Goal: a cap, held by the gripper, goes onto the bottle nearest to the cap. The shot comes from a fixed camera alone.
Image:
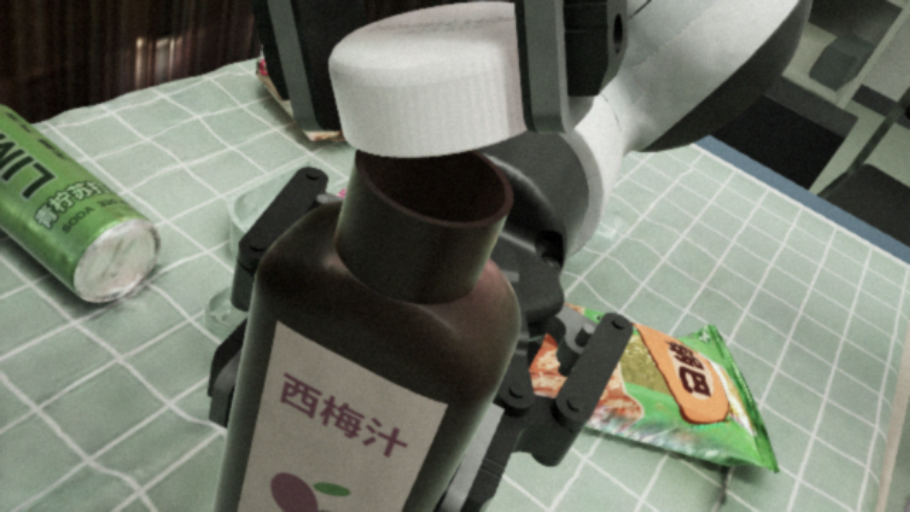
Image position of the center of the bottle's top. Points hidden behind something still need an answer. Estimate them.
(435, 174)

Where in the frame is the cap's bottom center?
(449, 113)

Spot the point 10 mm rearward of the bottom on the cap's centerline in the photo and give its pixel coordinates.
(440, 62)

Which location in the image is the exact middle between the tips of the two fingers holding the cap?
(441, 90)

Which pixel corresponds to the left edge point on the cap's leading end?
(347, 124)

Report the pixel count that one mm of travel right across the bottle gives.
4.8

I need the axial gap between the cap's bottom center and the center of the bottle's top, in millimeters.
15.8 mm

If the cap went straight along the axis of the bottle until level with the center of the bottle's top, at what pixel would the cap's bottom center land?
(427, 178)

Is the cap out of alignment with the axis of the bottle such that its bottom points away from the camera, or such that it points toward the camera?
toward

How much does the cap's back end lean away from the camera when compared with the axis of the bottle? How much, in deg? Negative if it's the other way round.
5.1

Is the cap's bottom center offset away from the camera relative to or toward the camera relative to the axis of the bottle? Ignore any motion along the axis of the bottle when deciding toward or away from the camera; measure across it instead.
toward

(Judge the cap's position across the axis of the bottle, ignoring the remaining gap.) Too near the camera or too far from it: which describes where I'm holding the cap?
Too near the camera.

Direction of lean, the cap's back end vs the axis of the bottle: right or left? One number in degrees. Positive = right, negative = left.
-26.8

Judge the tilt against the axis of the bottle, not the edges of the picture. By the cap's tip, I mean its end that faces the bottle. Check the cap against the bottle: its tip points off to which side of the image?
Right

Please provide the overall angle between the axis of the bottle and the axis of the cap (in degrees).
27.2 degrees
